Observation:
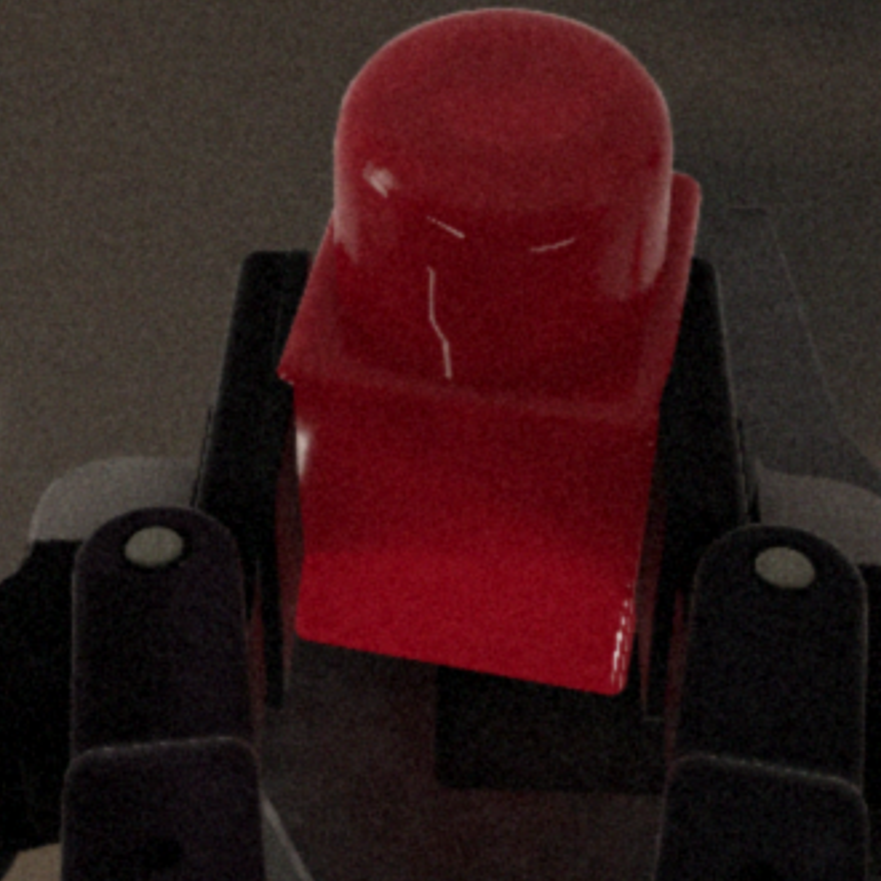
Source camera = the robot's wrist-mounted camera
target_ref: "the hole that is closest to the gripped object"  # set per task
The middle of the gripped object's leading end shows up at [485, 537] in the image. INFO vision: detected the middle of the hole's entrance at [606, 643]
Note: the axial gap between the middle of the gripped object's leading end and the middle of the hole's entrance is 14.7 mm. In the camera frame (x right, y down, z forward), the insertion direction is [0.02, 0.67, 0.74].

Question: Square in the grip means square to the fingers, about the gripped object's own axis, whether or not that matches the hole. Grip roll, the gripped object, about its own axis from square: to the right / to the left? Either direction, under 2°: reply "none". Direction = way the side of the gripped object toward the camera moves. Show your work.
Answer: Across its leading end, its midline runs from [330, 510] to [645, 564]
Square in the fingers, that would run from [326, 532] to [646, 541]
So it's rolled about 10° to the left
Final answer: Left
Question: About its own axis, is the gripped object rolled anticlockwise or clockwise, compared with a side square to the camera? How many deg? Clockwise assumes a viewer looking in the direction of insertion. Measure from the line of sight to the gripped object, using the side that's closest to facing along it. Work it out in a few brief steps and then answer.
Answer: Across its leading end, its midline runs from [330, 510] to [645, 564]
Square to the camera, that would run from [327, 529] to [646, 545]
So it's rolled about 8° clockwise
Final answer: 8° clockwise
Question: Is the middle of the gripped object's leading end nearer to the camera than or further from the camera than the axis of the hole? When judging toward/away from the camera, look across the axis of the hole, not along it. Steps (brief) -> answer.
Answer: Leading end at [485, 537], hole at [606, 643]
Gap along the axis ≈ 14.7 mm
Pushed straight in, it lands at [481, 622]
Its miss has a component of 7.8 px further from the camera
Scale that way ≈ 8.0 px/mm
Offset = 7.8 / 8.0 = 1.0 mm
Final answer: Further
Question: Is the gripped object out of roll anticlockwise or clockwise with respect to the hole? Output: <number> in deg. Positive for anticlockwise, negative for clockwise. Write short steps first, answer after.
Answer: Across its leading end, its midline runs from [330, 510] to [645, 564]
Matched to the hole, that would run from [326, 533] to [646, 540]
So it's rolled about 10° clockwise
Final answer: -10
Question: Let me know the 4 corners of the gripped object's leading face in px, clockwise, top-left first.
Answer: [365, 395], [665, 442], [623, 699], [291, 639]
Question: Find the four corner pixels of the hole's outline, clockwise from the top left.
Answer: [440, 506], [761, 514], [794, 800], [434, 787]
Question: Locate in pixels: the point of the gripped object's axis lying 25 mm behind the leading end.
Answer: [493, 366]
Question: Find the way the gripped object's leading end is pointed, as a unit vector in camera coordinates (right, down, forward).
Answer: [0.02, 0.67, 0.74]
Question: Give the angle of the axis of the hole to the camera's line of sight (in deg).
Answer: 35
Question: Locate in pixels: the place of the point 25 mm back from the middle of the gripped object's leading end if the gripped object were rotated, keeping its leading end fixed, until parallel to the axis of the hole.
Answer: [494, 366]
